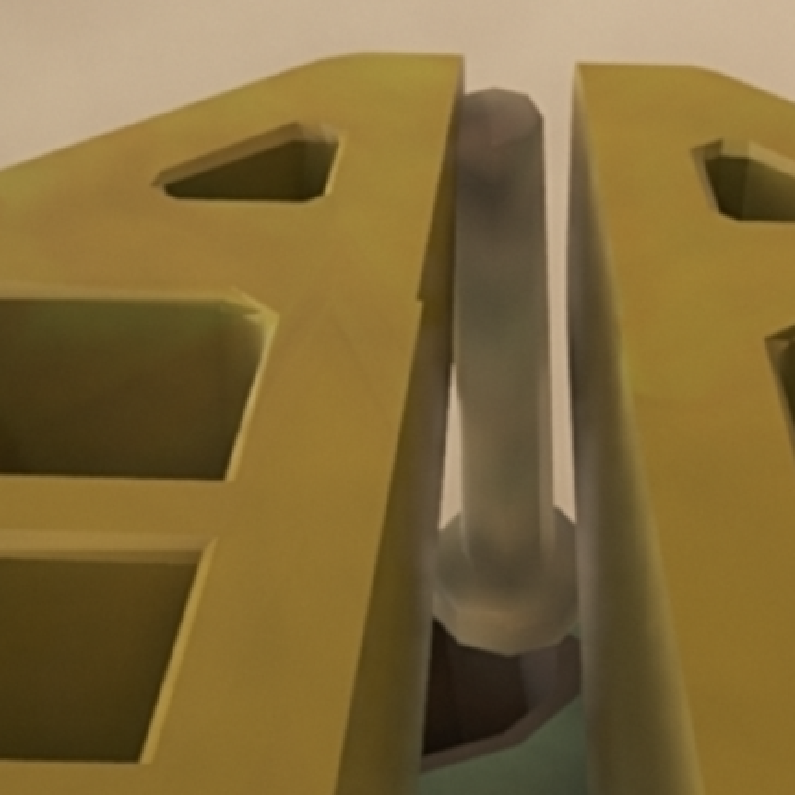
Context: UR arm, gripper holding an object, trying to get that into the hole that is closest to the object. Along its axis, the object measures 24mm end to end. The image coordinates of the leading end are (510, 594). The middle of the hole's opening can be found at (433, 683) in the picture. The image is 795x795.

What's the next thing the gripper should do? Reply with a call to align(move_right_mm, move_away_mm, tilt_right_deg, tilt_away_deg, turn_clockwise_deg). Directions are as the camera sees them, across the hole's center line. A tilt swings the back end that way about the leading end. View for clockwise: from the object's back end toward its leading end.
align(-3.7, 0.5, -5, 18, 0)
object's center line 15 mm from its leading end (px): (500, 306)
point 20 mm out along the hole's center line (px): (360, 225)
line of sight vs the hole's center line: 61 deg
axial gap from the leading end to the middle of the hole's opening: 3.5 mm
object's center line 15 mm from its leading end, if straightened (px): (457, 249)
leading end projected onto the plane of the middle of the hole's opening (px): (522, 673)
